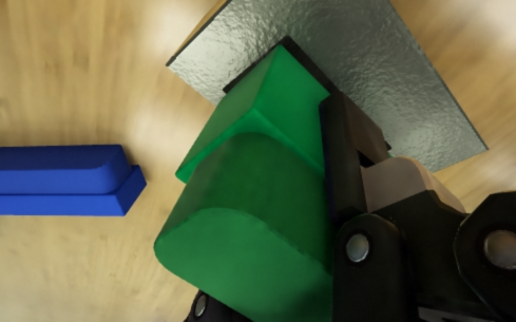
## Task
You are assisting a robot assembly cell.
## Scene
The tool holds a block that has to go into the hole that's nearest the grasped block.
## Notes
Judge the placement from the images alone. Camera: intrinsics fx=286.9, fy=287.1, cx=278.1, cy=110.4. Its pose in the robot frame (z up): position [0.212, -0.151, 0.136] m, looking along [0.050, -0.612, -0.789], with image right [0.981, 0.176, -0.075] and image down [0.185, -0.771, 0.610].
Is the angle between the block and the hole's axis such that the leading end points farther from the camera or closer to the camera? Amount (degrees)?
5° farther

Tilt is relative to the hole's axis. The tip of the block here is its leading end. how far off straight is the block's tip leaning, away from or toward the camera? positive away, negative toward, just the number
+5°

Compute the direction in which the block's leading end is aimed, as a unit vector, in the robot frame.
[0.09, -0.07, -0.99]
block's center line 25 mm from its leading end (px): [306, 182]

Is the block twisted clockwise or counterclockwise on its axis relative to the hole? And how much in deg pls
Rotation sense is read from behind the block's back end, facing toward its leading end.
4° counterclockwise

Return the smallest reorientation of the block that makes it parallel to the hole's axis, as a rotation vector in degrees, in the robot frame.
[4, 5, 0]
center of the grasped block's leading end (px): [311, 132]
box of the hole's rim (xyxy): [221, 33, 392, 180]
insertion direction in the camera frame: [0.07, -0.61, 0.79]
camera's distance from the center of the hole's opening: 11.2 cm
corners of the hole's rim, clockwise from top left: [221, 89], [287, 33], [392, 148], [327, 180]
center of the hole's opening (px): [311, 120]
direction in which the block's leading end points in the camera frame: [0.15, -0.54, 0.83]
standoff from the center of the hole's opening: 7 mm

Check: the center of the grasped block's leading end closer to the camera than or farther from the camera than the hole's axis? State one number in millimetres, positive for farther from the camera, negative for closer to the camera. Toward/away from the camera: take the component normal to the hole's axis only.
0

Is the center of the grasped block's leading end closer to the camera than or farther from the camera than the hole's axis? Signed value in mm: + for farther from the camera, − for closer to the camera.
0

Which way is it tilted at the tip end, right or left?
right

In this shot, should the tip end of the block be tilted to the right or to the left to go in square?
It should be tilted to the left.
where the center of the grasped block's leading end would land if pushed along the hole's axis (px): [310, 120]
